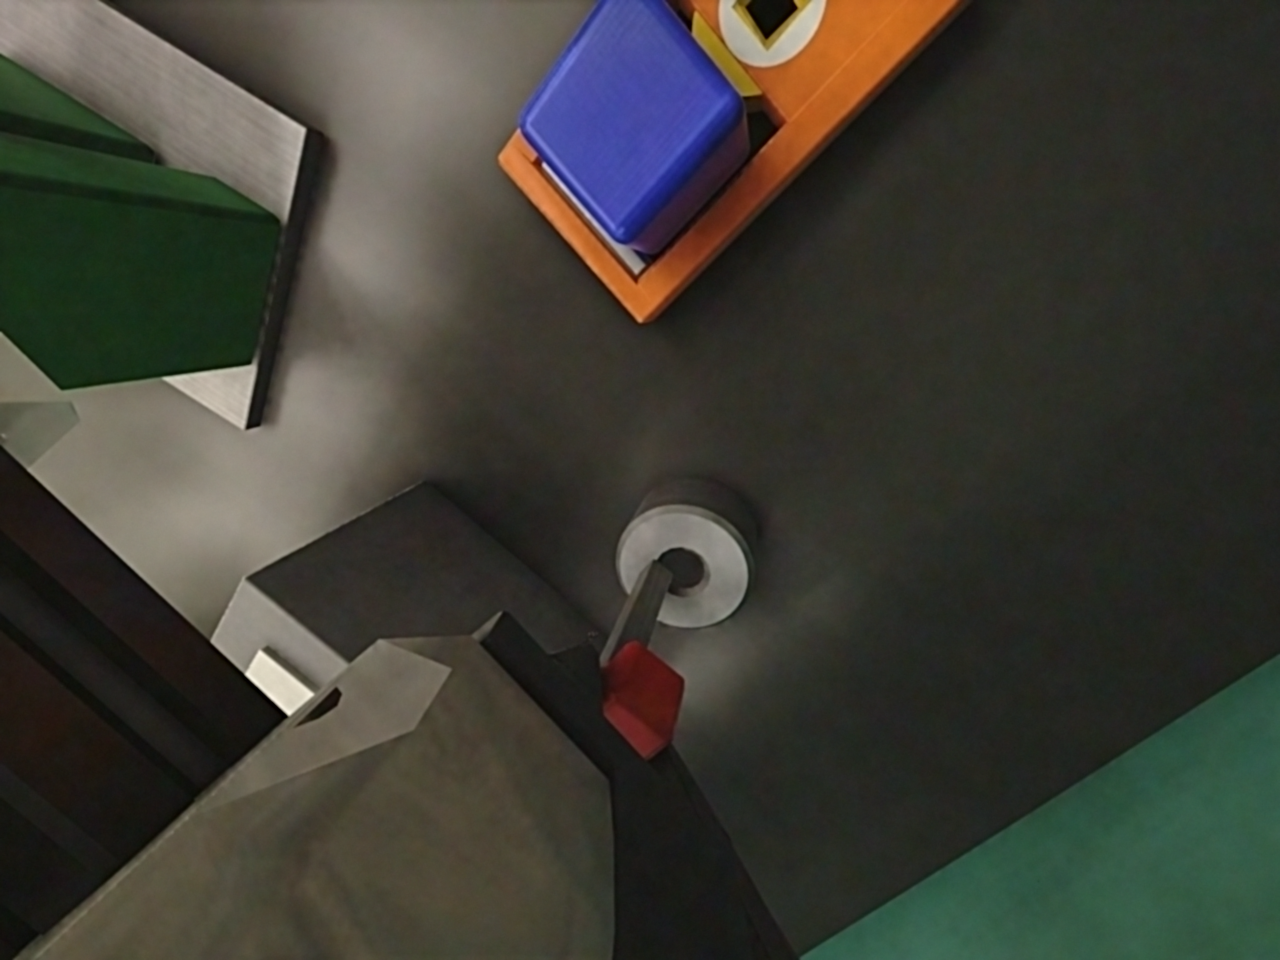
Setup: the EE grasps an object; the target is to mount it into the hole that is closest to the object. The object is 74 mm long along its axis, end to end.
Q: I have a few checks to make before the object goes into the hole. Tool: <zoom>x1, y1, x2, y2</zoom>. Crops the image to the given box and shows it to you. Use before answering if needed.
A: <zoom>580, 500, 730, 650</zoom>
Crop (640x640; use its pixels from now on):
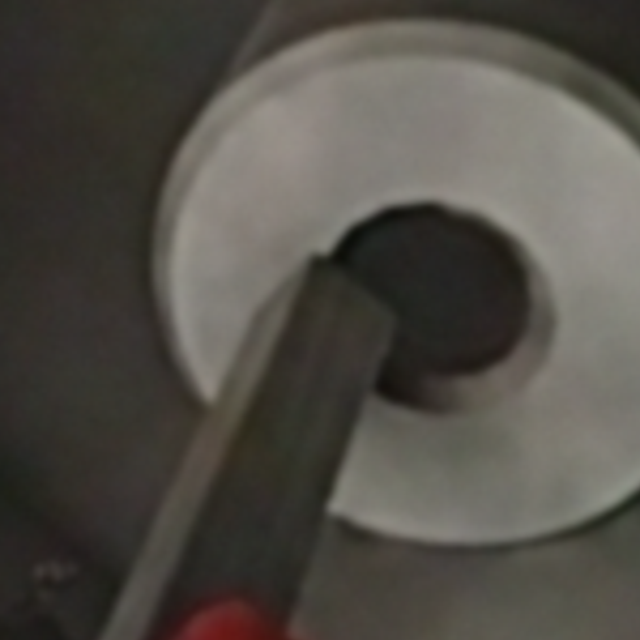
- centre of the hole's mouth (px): (436, 309)
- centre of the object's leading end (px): (326, 312)
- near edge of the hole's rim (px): (470, 215)
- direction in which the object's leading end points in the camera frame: [0.24, -0.35, 0.91]
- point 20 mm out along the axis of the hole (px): (388, 462)
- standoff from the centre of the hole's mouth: 1.7 mm
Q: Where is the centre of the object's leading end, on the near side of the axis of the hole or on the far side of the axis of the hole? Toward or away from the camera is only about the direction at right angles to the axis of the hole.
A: far side
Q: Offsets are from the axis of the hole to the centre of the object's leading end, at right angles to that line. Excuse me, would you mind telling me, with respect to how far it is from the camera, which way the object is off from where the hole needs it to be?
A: Too far from the camera
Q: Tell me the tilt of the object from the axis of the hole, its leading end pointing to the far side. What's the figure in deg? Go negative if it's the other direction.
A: -1
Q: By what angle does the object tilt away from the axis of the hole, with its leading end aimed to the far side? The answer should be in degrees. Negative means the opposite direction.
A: -1
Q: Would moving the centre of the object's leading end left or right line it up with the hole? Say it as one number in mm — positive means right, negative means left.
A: 7.4
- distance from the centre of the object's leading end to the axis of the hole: 7.8 mm
